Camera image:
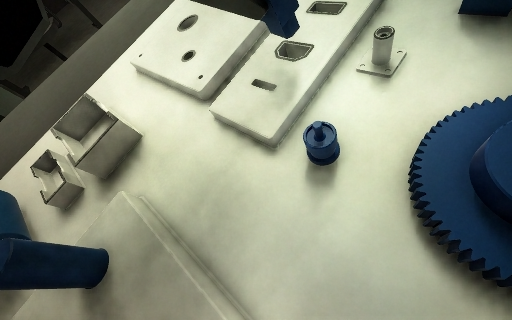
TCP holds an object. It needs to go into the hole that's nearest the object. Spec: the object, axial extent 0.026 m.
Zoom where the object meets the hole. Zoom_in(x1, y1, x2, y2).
zoom_in(240, 0, 350, 110)
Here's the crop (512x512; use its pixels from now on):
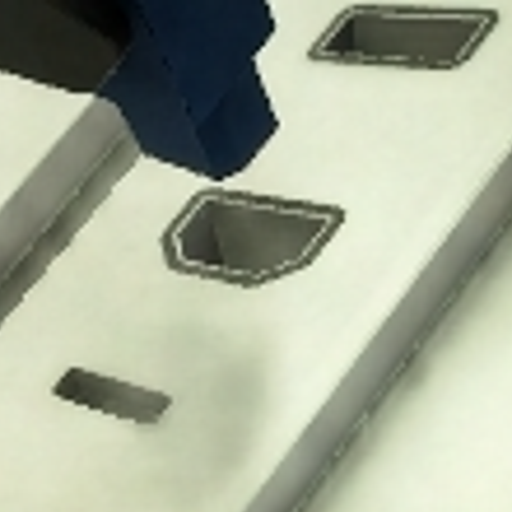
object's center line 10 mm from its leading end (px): (167, 61)
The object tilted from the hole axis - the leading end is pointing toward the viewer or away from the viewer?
away
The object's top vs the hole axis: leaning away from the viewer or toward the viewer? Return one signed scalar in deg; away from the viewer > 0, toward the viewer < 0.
-6
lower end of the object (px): (203, 139)
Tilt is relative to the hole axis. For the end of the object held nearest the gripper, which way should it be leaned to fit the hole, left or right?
right
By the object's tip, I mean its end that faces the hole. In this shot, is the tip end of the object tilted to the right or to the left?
It's tilted to the right.
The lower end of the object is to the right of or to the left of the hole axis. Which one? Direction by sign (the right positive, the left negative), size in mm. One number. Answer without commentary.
-1.3
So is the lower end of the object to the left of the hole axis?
yes
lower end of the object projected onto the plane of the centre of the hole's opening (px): (234, 253)
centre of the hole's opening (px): (241, 237)
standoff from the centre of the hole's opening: 15.3 mm
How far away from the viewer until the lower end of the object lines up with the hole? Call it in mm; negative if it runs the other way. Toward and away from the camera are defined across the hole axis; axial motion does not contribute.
+2.5
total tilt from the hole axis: 10 degrees
